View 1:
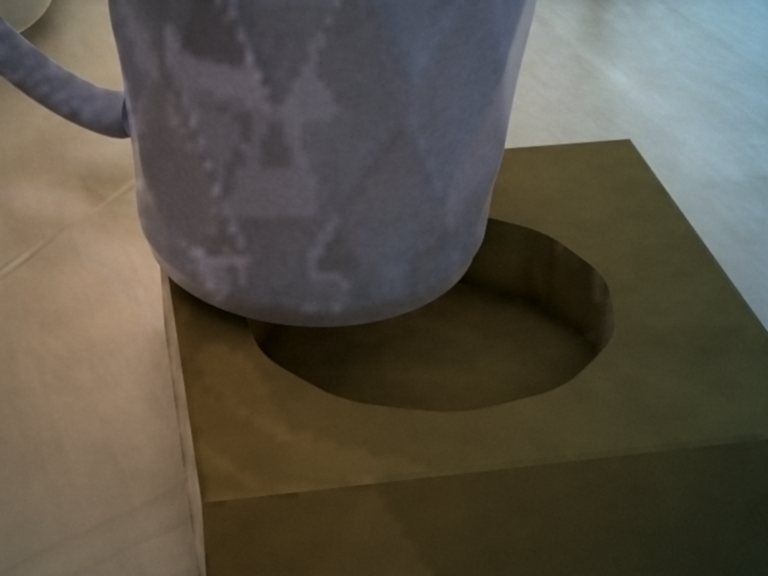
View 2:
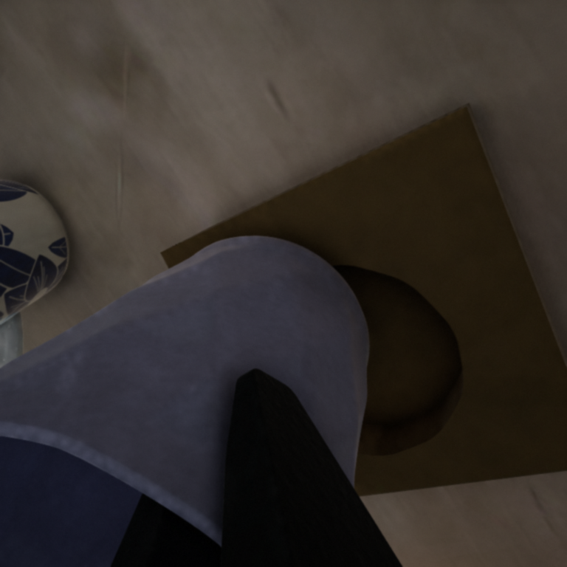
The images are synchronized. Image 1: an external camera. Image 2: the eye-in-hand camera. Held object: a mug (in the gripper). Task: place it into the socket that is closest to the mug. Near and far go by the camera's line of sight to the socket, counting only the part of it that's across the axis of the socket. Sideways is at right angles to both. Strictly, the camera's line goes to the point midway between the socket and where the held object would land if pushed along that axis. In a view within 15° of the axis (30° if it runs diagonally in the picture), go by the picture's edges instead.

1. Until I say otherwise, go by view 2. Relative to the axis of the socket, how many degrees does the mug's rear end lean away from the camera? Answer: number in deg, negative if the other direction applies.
1
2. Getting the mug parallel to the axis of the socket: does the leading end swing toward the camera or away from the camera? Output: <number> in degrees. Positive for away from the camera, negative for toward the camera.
1
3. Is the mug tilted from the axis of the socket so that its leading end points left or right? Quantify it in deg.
Left, 5°
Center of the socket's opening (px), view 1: (429, 300)
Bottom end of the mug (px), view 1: (312, 225)
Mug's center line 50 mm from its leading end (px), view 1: (322, 3)
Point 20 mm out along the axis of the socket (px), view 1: (432, 212)
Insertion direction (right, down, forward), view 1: [-0.01, 0.85, 0.53]
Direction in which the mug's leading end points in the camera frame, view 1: [-0.06, 0.80, 0.59]
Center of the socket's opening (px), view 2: (350, 366)
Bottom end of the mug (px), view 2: (267, 329)
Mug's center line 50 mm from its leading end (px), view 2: (205, 426)
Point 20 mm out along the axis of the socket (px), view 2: (335, 399)
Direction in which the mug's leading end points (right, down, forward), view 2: [0.28, -0.41, 0.87]
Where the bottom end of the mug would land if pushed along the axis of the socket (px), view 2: (273, 323)
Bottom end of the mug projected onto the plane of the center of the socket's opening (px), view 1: (312, 249)
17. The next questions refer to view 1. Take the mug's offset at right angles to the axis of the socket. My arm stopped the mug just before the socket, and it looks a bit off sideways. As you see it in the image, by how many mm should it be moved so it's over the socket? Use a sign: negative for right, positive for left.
-23.6 mm
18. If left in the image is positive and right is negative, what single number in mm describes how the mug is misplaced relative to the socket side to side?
+23.6 mm
